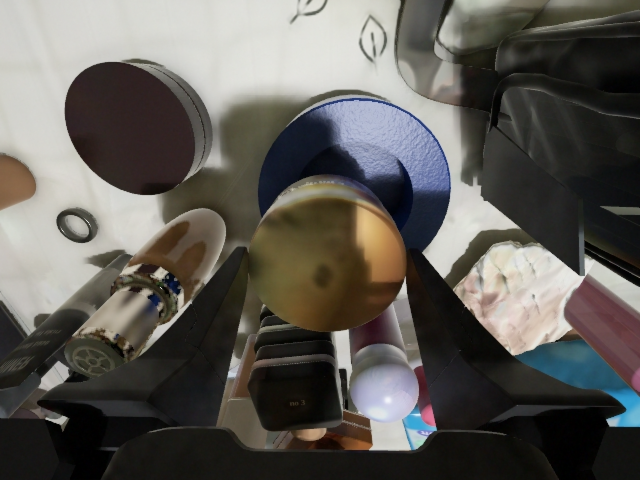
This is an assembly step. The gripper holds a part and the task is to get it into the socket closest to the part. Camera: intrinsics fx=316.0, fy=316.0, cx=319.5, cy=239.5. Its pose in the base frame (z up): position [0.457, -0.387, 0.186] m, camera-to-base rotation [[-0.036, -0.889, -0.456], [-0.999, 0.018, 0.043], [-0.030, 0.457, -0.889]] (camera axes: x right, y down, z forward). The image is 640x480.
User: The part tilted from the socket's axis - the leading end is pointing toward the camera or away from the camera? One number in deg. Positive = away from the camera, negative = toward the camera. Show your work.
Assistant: Leading end at [327, 235]
30 mm back along its center line: [326, 261]
If it were straight, that would be at [326, 263]
The difference has a component of 1.7 px toward the camera
At about 1.84 px/mm, that's 1.7 / 1.84 = 0.9 mm
Its tail end leans asin(0.9 / 30) = 2° that way, so its leading end points away from the camera
Answer: 2

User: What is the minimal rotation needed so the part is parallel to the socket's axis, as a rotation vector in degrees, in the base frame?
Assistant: [0, -2, 0]

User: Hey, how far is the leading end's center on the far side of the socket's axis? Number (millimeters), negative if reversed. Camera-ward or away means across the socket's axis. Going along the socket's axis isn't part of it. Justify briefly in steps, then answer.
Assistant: Leading end at [327, 235], socket at [353, 202]
Gap along the axis ≈ 24.8 mm
Pushed straight in, it lands at [327, 217]
Its miss has a component of 12.8 px away from the camera
Scale that way ≈ 1.52 px/mm
Offset = 12.8 / 1.52 = 8.4 mm
Answer: 8.4

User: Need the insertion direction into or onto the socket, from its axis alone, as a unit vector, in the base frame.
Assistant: [0.00, 0.00, -1.00]

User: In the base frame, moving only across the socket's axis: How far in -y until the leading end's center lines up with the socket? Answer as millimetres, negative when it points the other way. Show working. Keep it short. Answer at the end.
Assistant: Move right ≈ 16.3 mm, along [0.06, -1.00, 0.00]
Move away from the camera ≈ -8.5 mm, along [-1.00, -0.06, 0.00]
y: 16.3 × -1.0 + -8.5 × -0.06 = -15.8 mm
Answer: 15.8
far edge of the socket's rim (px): [355, 253]
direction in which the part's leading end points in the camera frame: [0.02, -0.43, 0.90]
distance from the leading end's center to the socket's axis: 18.3 mm
